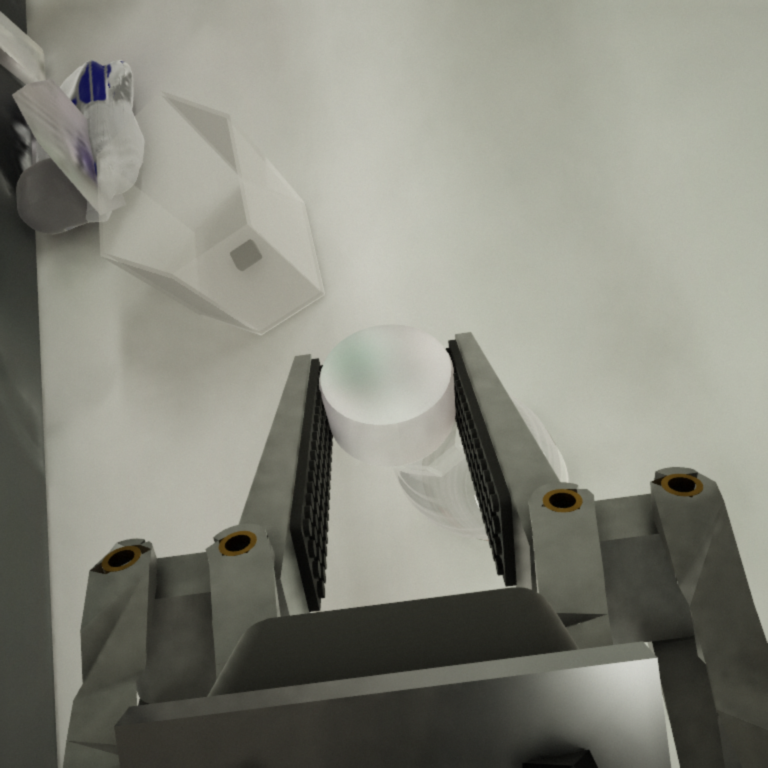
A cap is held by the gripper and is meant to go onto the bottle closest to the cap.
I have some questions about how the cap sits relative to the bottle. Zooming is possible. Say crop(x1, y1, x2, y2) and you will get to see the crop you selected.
crop(300, 300, 540, 540)
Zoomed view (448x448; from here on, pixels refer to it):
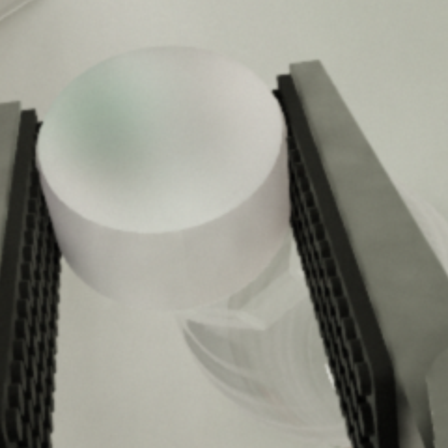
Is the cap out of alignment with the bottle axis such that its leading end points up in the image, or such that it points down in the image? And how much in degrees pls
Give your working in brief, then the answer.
Leading end at [172, 218]
10 mm back along its center line: [165, 174]
If it were straight, that would be at [151, 204]
The difference has a component of 31.6 px up in the image
At about 7.23 px/mm, that's 31.6 / 7.23 = 4.4 mm
Its rear end leans asin(4.4 / 10) = 26° that way, so its leading end points down in the image
Final answer: Down, 26°
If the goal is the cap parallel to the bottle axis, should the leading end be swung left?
No
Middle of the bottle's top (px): [216, 230]
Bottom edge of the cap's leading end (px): [167, 316]
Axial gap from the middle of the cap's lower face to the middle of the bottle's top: 12.0 mm
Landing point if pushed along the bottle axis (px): [195, 233]
